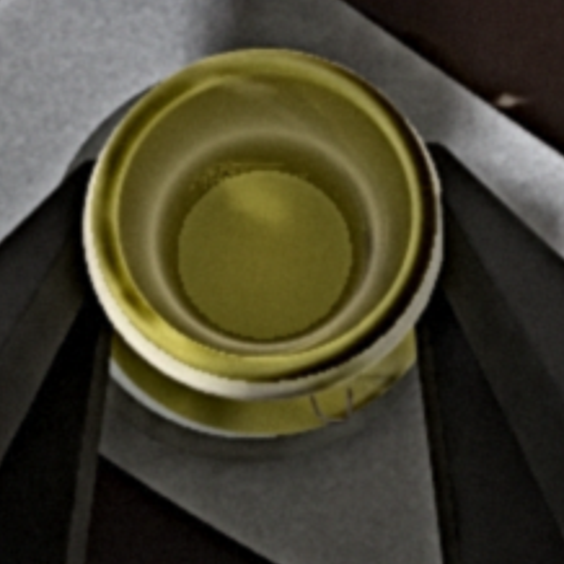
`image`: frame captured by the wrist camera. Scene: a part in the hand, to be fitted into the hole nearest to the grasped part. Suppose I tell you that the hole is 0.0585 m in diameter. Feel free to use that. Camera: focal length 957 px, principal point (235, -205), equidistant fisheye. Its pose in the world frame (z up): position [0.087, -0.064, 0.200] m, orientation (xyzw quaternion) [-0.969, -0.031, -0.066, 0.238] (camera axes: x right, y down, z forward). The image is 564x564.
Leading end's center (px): (264, 256)
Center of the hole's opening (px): (255, 262)
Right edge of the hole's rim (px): (430, 256)
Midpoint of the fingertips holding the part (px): (260, 194)
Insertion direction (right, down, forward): [-0.14, 0.46, 0.88]
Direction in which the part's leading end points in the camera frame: [0.04, 0.52, 0.85]
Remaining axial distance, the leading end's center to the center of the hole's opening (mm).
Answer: Can't tell exactly from nearly end-on: about 2 to 18 mm. A look from the side would help.
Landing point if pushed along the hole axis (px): (258, 256)
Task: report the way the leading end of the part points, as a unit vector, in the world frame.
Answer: [0.18, -0.06, -0.98]
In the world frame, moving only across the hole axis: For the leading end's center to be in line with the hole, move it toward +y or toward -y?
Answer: -y
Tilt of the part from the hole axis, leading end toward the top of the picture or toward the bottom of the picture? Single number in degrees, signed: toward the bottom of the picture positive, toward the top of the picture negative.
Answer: 4
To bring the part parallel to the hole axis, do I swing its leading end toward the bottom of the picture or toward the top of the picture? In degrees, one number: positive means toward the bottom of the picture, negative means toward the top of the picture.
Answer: -4
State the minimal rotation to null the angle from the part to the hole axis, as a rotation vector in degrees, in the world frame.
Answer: [3, 11, 0]
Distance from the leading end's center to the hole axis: 1 mm
